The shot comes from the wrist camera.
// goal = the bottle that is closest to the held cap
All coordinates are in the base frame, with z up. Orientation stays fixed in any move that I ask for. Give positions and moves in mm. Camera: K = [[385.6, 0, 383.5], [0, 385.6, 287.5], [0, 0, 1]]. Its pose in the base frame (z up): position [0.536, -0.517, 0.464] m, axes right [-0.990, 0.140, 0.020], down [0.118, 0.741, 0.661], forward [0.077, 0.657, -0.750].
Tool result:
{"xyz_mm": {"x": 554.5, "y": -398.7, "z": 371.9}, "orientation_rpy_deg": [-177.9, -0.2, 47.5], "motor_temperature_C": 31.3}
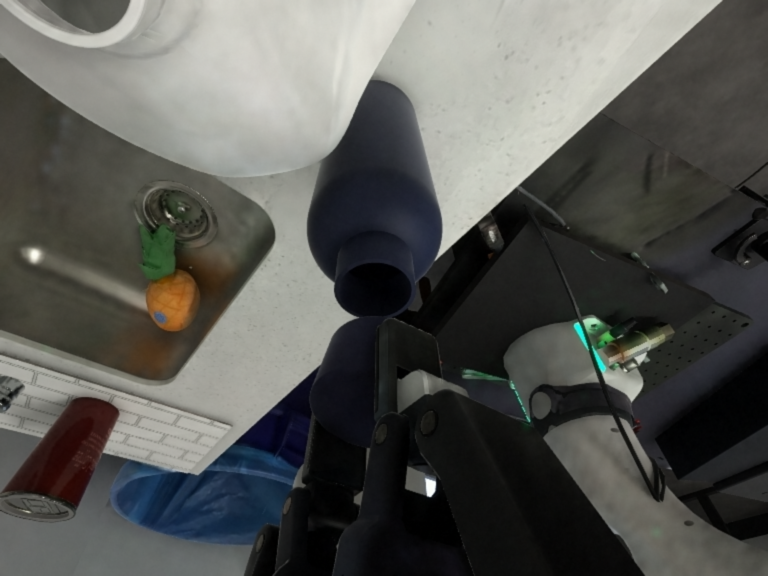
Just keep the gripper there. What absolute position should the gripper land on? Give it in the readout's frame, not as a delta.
{"x": 554.5, "y": -398.7, "z": 371.9}

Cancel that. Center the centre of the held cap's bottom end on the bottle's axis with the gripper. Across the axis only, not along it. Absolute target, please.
{"x": 555.7, "y": -406.7, "z": 371.9}
